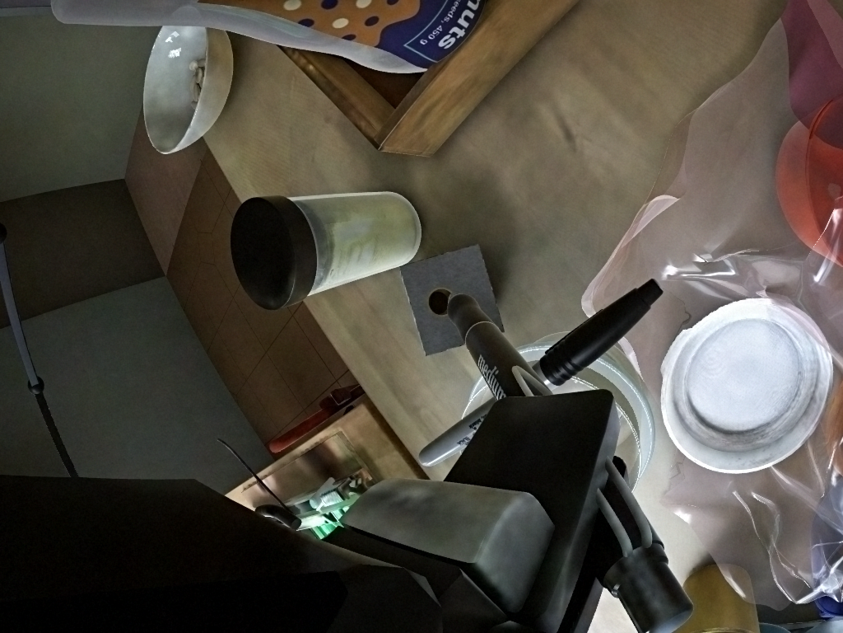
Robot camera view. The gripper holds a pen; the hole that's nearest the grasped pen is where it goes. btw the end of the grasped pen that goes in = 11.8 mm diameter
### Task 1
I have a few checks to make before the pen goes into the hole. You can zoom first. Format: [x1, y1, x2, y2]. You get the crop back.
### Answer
[380, 250, 480, 350]
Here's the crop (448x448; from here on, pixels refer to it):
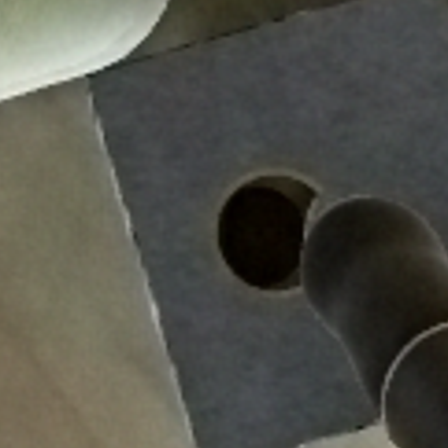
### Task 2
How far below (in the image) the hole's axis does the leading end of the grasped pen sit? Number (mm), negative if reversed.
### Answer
-2.1
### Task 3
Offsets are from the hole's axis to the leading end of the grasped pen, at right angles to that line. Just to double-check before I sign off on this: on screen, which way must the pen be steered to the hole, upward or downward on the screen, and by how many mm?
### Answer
Downward, 2.1 mm
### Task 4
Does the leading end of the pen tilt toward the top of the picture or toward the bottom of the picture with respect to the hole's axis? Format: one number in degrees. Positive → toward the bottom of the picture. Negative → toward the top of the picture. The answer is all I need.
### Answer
-16.1
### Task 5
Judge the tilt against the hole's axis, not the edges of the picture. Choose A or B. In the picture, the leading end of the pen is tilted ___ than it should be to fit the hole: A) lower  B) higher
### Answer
B
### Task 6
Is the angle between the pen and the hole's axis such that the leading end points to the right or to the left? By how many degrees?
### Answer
left, 3.4 degrees
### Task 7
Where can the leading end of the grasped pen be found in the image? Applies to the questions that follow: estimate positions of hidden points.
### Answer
(326, 205)
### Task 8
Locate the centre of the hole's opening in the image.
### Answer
(275, 232)
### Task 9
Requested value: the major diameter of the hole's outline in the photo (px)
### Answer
116 px
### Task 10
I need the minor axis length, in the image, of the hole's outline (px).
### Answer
115 px
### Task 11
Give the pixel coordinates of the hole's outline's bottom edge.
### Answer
(275, 290)
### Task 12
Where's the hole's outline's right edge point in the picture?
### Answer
(333, 233)
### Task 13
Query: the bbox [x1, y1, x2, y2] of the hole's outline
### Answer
[217, 175, 333, 290]
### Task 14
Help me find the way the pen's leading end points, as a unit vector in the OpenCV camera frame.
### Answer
[-0.10, -0.29, 0.95]
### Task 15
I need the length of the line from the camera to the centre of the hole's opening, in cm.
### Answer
19.3 cm
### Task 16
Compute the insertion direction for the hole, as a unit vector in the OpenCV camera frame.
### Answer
[-0.04, -0.02, 1.00]
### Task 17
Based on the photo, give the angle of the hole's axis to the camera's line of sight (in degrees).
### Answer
5.3 degrees
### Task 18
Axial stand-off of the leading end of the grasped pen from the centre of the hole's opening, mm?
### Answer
Can't tell exactly from nearly end-on: roughly 21 to 41 mm. A look from the side would help.
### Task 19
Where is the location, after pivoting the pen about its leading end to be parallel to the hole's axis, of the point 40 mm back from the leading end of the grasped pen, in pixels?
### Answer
(393, 186)
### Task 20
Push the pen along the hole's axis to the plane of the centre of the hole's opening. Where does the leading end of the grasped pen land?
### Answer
(298, 213)
